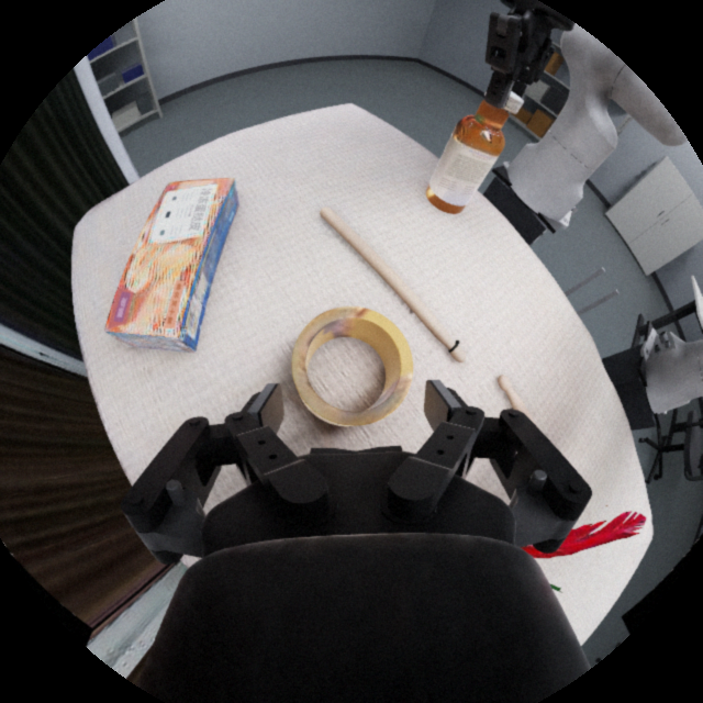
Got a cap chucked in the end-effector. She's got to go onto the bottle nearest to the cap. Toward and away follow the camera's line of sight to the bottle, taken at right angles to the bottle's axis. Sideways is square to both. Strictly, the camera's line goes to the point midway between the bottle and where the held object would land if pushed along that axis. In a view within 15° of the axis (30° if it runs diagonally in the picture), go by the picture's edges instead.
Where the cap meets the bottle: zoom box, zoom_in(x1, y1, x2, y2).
zoom_in(440, 80, 550, 190)
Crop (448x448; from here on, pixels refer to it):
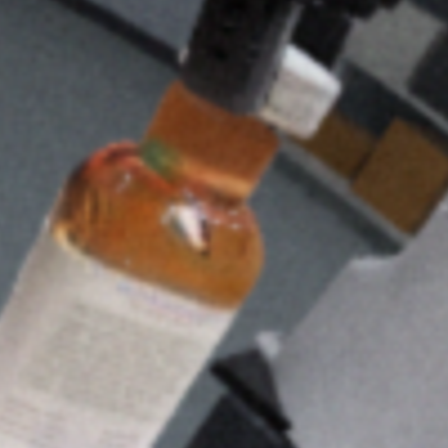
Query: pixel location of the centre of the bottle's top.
(226, 112)
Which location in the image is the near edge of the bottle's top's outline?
(220, 123)
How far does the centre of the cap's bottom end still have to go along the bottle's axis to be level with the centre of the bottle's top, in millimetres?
8.5 mm
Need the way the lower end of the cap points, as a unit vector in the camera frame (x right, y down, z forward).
[-0.17, 0.26, 0.95]
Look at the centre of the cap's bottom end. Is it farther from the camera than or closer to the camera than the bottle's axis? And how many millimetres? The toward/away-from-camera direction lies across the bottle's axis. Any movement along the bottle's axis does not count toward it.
Hard to tell from this view: somewhere between 26.0 mm closer and 1.0 mm farther. A closer look or another angle would help.
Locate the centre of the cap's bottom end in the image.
(245, 95)
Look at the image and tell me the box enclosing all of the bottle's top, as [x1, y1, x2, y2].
[170, 80, 281, 146]
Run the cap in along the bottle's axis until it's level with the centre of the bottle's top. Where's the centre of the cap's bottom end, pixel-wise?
(233, 118)
